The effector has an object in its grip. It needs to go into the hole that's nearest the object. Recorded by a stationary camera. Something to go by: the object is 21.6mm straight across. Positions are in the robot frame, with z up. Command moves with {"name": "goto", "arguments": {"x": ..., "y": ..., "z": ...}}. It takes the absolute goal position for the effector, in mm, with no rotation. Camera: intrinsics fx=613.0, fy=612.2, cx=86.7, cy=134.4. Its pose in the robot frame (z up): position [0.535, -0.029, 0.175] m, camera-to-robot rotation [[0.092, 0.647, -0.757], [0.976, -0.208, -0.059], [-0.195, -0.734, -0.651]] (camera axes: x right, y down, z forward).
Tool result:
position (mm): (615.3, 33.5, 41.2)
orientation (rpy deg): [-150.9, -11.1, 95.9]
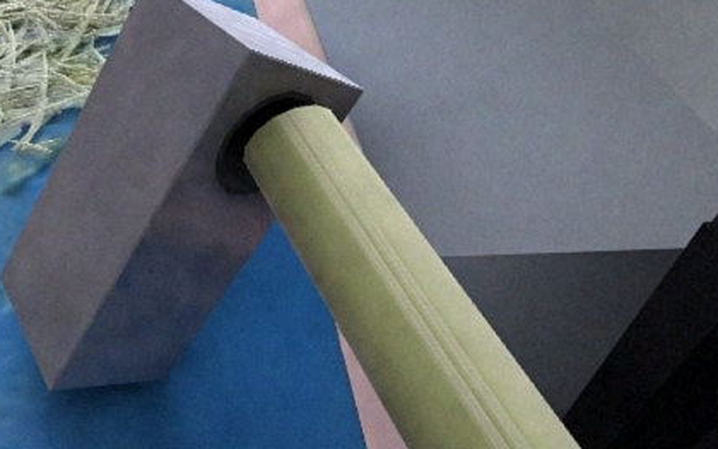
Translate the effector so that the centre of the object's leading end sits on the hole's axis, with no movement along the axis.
{"name": "goto", "arguments": {"x": 616.3, "y": 30.6, "z": 38.8}}

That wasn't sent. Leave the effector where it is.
{"name": "goto", "arguments": {"x": 615.3, "y": 33.5, "z": 41.2}}
